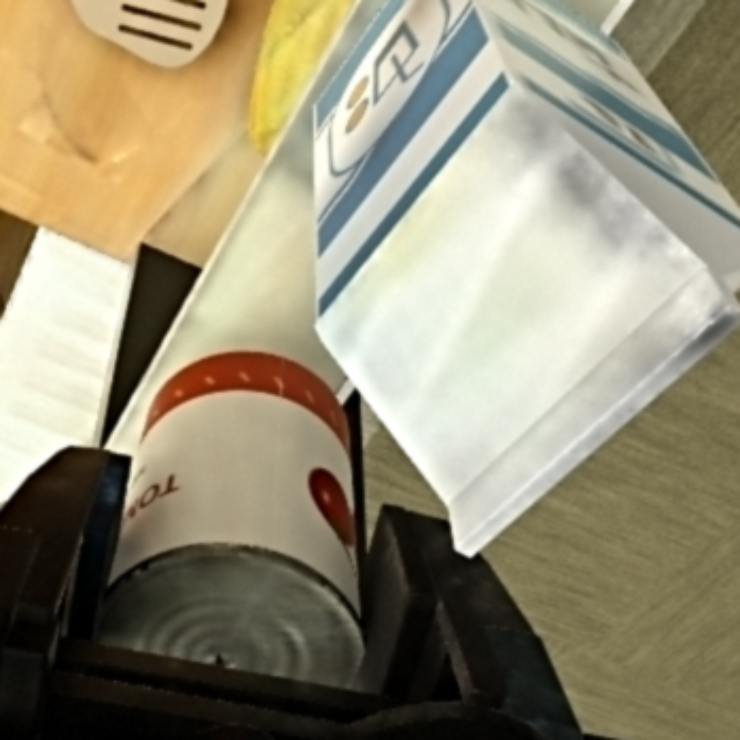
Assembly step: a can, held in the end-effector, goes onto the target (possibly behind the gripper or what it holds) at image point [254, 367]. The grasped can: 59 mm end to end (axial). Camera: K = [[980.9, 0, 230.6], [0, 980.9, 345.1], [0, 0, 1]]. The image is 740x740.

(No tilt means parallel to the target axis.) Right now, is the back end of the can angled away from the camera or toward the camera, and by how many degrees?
Toward the camera, 7 degrees
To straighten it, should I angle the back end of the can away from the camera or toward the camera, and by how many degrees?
Away from the camera, 7 degrees
